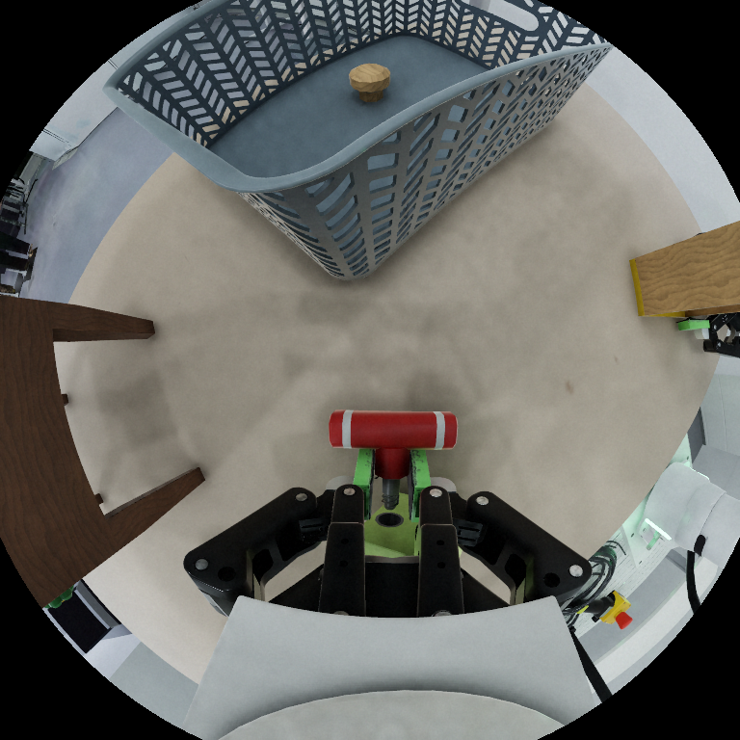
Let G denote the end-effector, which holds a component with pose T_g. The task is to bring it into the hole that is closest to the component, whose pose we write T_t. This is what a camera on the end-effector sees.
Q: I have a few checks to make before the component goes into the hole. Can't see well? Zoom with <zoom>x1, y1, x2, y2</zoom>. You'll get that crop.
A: <zoom>340, 450, 440, 550</zoom>
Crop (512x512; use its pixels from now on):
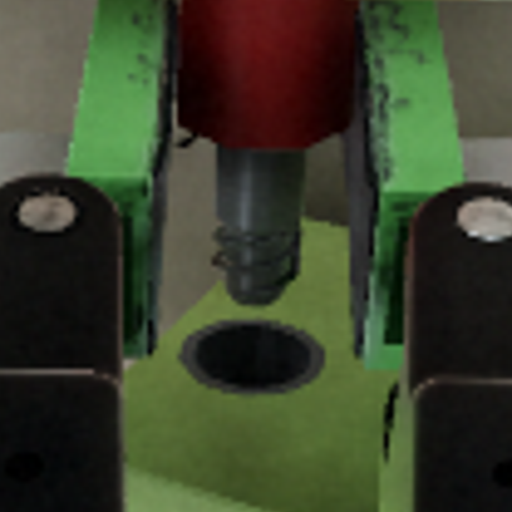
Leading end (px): [255, 297]
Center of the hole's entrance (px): [252, 355]
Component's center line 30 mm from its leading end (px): [265, 54]
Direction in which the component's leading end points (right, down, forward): [-0.01, 1.00, 0.06]
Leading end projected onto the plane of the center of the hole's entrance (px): [250, 363]
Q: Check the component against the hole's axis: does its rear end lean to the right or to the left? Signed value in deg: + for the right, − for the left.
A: -1
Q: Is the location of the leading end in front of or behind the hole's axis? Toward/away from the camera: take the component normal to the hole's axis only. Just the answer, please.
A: In front
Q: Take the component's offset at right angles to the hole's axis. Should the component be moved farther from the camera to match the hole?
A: Yes
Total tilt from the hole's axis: 1°
